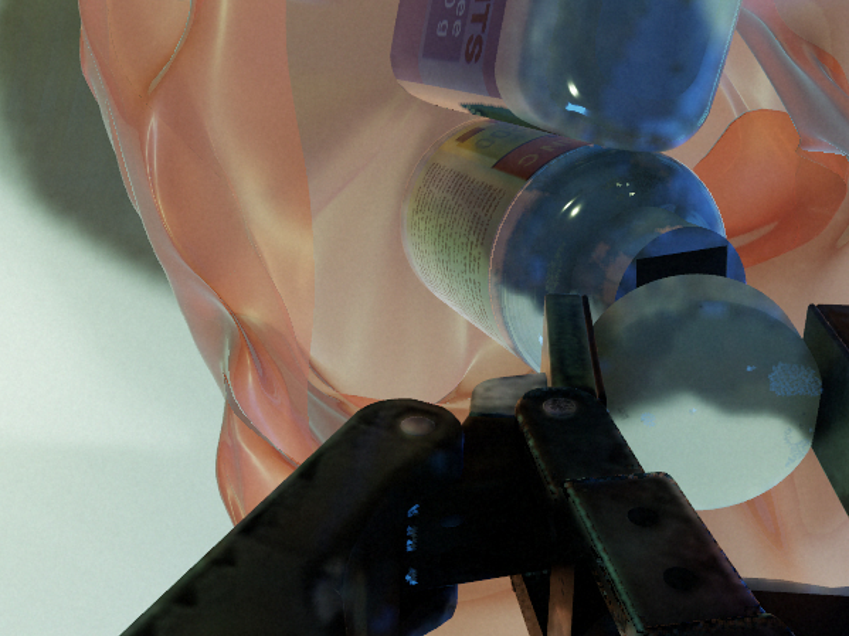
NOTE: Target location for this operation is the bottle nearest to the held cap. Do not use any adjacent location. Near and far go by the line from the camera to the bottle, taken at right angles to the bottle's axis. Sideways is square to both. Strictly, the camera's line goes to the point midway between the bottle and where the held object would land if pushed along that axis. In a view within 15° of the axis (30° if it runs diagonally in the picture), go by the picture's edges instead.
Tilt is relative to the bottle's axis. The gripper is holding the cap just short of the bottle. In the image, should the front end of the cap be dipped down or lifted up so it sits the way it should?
down
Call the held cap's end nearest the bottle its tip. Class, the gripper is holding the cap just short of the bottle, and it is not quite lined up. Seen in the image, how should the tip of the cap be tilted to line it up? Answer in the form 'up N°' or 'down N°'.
down 18.6°
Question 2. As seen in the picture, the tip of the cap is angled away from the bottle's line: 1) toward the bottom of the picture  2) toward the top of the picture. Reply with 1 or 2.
2
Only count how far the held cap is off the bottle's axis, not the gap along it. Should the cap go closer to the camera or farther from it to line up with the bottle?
Farther
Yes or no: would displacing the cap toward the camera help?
No
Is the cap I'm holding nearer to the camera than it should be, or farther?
It's nearer than it should be.
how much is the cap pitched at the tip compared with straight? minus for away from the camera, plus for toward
-18.7°
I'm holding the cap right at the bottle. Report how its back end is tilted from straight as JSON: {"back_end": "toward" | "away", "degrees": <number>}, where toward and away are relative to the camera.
{"back_end": "toward", "degrees": 18.7}
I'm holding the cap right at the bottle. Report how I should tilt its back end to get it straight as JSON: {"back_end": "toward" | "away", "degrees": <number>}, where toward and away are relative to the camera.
{"back_end": "away", "degrees": 18.7}
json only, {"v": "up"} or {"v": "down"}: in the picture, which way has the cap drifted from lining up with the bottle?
{"v": "down"}
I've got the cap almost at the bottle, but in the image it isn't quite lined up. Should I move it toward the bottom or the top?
top
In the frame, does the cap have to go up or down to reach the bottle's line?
It has to go up in the frame.
